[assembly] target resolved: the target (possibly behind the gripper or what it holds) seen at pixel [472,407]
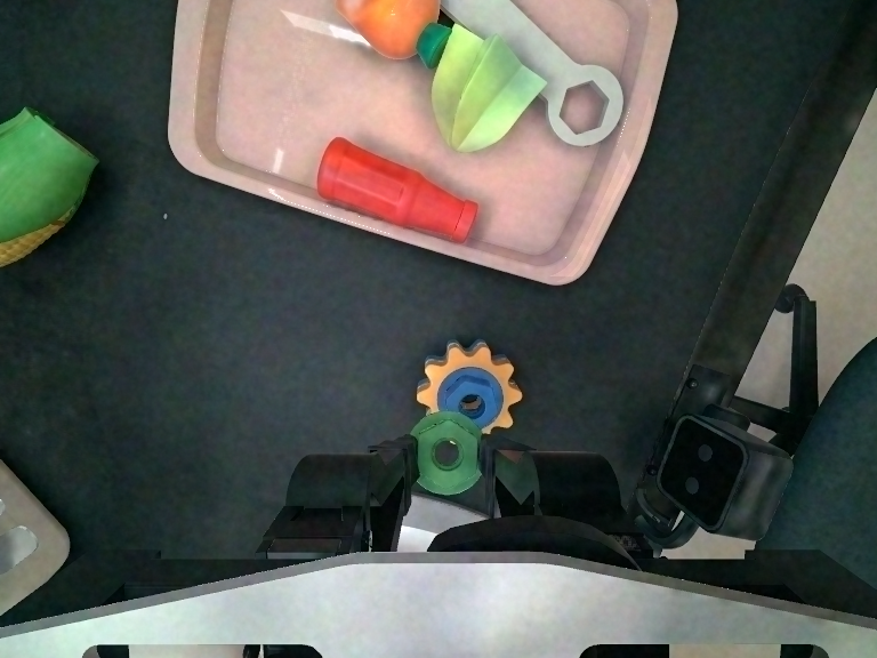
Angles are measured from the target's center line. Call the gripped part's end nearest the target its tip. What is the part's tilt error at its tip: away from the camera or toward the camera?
The tip is off by 21° away from the camera.
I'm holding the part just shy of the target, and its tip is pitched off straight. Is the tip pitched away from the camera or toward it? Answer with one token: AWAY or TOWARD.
AWAY
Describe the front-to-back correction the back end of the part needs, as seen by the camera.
Leaning away from the camera
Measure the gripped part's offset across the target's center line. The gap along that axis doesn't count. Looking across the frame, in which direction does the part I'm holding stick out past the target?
To the left.
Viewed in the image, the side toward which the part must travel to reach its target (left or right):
Right
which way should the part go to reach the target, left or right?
right
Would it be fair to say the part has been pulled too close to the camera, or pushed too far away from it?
pushed
